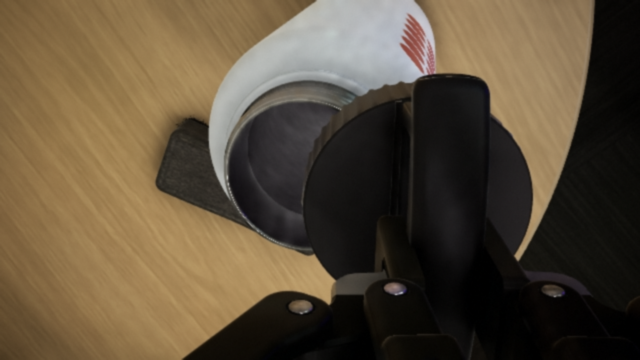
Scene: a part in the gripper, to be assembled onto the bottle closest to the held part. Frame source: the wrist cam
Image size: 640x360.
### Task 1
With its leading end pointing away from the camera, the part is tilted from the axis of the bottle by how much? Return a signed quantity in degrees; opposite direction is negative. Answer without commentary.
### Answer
3
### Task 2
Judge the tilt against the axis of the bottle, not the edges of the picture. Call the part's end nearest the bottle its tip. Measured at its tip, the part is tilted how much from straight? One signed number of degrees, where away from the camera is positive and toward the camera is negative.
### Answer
+3°
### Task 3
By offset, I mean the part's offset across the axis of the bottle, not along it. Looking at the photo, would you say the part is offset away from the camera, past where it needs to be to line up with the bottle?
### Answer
No
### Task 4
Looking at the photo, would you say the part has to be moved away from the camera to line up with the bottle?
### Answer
Yes
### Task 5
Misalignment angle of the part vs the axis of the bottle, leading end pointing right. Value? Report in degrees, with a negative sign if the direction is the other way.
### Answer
-9
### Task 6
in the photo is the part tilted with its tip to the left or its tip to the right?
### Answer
left
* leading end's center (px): (408, 183)
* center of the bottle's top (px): (304, 178)
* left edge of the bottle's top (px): (223, 155)
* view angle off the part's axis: 23°
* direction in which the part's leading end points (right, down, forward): [0.00, -0.35, 0.93]
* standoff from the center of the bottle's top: 5.5 mm
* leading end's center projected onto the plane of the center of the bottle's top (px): (409, 177)
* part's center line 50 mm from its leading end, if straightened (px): (402, 257)
